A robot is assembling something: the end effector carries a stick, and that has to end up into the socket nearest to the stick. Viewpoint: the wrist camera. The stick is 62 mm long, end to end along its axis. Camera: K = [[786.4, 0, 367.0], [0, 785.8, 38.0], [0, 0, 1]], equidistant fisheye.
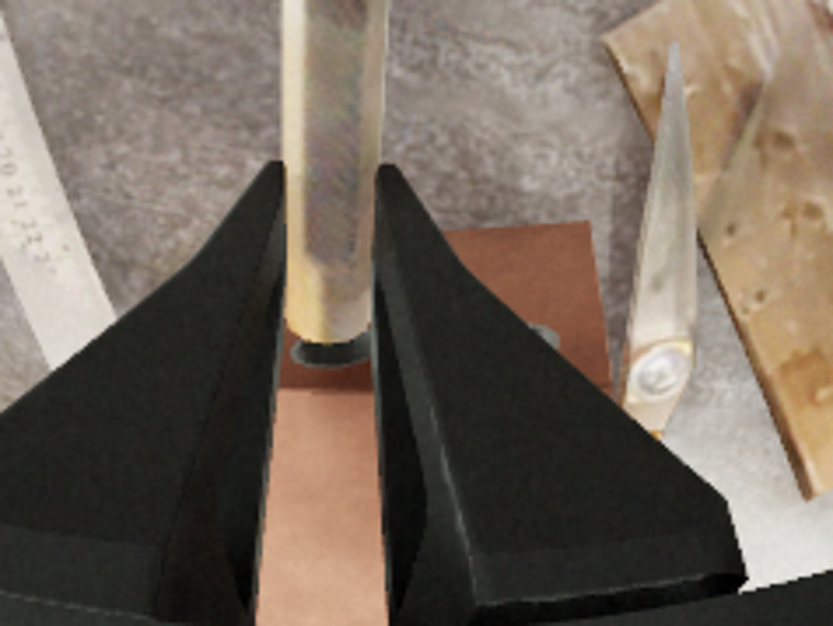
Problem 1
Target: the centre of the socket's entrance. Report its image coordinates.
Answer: (337,347)
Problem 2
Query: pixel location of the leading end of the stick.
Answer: (327,315)
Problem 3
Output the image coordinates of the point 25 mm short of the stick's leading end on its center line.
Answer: (329,187)
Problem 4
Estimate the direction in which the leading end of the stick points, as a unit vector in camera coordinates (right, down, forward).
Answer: [-0.04, 0.93, 0.36]
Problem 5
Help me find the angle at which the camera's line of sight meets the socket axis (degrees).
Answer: 64
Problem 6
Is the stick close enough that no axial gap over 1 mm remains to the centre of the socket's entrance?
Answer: no
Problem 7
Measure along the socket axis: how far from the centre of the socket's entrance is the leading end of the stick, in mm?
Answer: 9.8 mm
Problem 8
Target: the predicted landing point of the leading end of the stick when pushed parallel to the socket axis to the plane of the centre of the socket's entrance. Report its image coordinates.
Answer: (335,367)
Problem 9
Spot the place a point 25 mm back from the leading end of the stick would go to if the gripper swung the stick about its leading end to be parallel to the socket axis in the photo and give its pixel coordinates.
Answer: (307,169)
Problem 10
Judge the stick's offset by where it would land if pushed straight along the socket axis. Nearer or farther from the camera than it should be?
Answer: nearer
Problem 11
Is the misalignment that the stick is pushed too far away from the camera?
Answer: No
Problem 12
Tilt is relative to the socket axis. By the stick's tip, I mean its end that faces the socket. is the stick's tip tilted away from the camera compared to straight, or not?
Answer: yes
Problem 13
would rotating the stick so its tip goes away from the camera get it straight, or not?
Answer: no
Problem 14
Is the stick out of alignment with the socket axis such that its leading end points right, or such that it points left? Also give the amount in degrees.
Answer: 7° left
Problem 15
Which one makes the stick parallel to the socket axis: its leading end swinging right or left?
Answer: right
